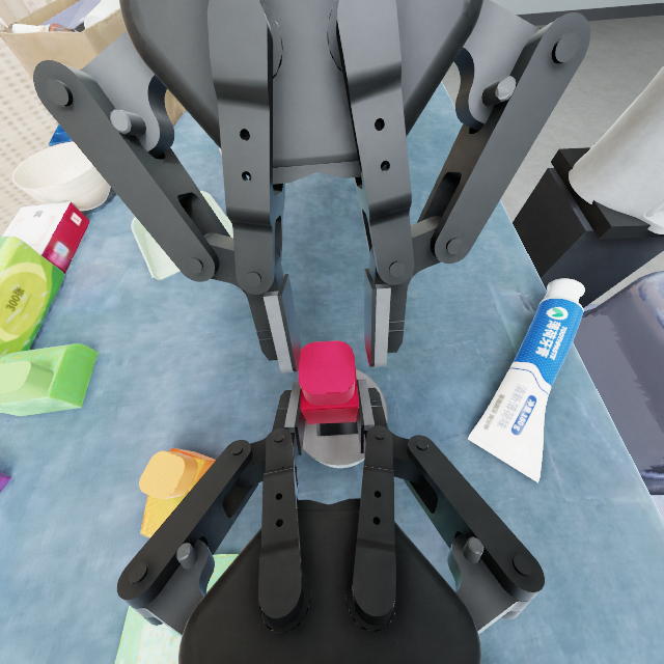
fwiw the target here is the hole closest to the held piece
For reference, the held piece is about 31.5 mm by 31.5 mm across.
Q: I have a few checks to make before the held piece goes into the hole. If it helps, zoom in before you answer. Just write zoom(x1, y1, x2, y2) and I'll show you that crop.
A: zoom(260, 340, 380, 460)
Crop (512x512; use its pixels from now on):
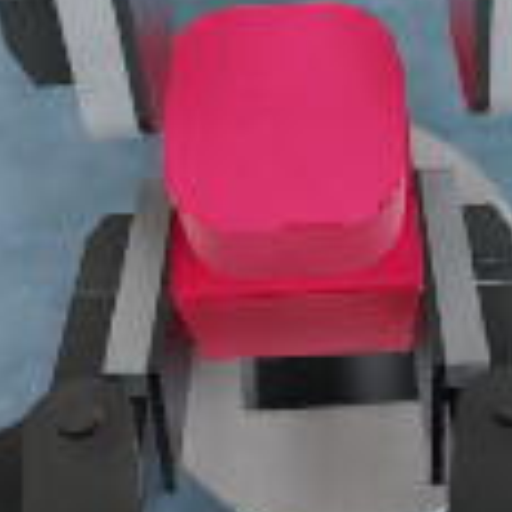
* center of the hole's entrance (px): (335, 305)
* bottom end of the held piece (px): (303, 253)
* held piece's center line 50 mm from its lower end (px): (287, 134)
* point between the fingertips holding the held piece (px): (299, 248)
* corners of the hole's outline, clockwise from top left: (237, 217), (421, 205), (441, 400), (242, 412)
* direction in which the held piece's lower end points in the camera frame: [0.04, 0.50, 0.87]
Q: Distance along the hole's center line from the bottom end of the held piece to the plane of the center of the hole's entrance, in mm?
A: Unclear from nearly end-on: about 19 to 42 mm. A side view would settle it.
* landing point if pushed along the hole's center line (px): (311, 298)
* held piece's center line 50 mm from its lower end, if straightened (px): (283, 147)
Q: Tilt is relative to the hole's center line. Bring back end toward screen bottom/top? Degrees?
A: Toward screen bottom, 2°
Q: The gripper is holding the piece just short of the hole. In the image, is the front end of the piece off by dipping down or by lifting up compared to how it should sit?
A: down
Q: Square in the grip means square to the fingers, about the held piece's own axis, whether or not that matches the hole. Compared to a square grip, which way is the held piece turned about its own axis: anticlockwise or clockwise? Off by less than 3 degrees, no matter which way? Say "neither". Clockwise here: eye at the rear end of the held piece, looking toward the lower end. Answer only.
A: neither
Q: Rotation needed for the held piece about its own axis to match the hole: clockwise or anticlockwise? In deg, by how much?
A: 0 degrees
